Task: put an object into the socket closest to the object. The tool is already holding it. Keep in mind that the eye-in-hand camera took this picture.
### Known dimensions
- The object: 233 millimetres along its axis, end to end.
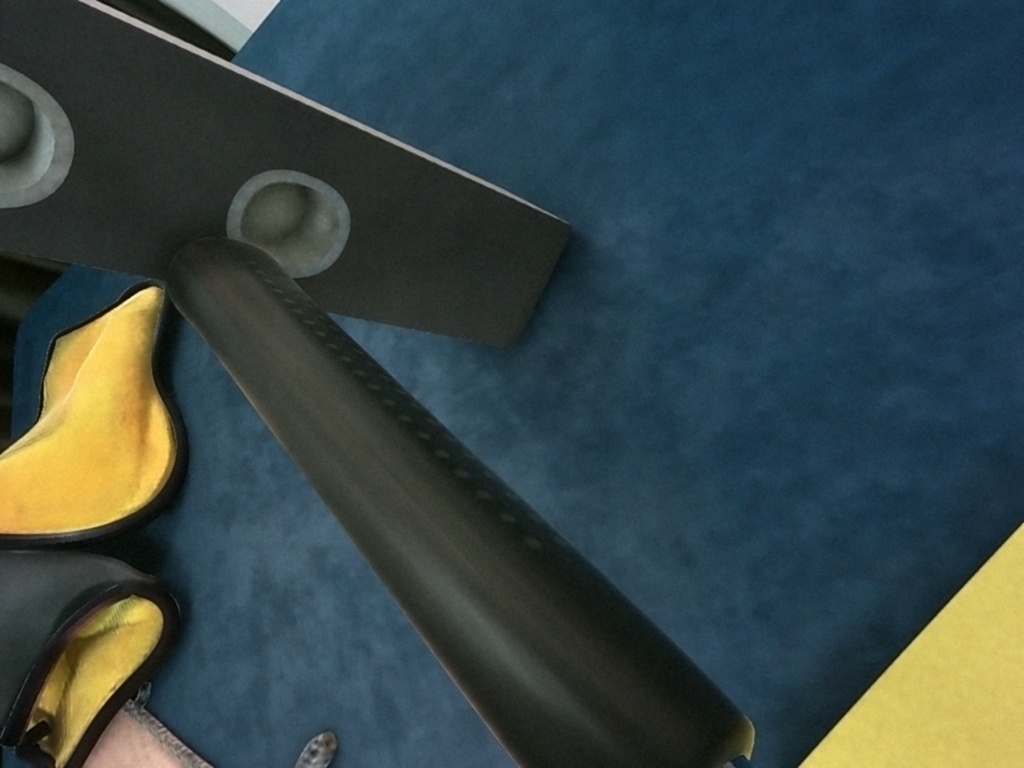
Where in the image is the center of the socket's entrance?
[292, 226]

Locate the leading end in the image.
[223, 278]

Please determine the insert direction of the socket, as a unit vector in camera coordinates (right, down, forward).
[-0.63, -0.50, 0.60]

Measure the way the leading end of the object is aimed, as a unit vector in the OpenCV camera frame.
[-0.60, -0.46, 0.65]

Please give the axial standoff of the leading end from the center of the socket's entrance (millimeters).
8.9 mm

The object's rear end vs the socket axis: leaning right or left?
Left

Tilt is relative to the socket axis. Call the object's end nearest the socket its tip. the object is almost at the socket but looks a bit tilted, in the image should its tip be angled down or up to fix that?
its tip should be angled up.

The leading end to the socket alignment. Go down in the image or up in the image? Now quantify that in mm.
Up, 2.2 mm
